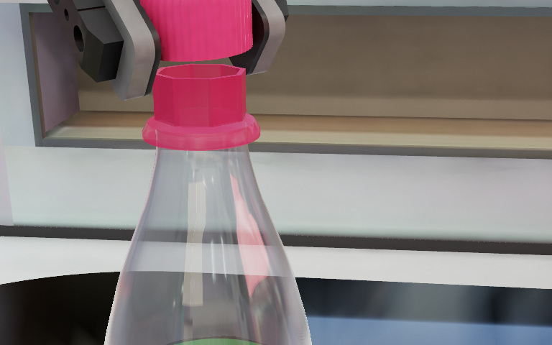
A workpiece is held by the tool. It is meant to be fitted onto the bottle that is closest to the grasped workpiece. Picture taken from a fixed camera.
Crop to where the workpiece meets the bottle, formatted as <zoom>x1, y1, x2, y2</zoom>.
<zoom>80, 0, 270, 190</zoom>
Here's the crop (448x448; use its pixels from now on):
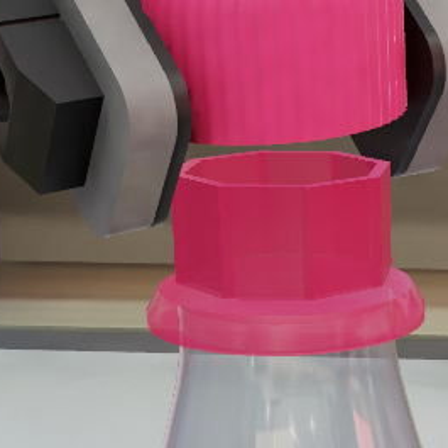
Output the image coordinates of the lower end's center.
(269, 111)
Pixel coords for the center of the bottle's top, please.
(282, 167)
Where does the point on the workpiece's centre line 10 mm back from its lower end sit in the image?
(262, 18)
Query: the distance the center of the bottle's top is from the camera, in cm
18.4 cm
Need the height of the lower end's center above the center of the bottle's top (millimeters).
7
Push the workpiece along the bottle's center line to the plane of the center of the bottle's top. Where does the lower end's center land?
(271, 170)
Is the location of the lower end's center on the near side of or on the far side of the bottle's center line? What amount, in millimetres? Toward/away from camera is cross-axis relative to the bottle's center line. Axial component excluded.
2 mm to the near side
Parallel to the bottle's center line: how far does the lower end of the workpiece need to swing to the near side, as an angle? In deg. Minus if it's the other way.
5
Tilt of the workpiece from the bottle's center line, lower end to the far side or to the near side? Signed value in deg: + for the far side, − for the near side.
5
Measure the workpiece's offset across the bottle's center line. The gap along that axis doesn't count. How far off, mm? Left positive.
1 mm
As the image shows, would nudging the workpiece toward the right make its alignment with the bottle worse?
No
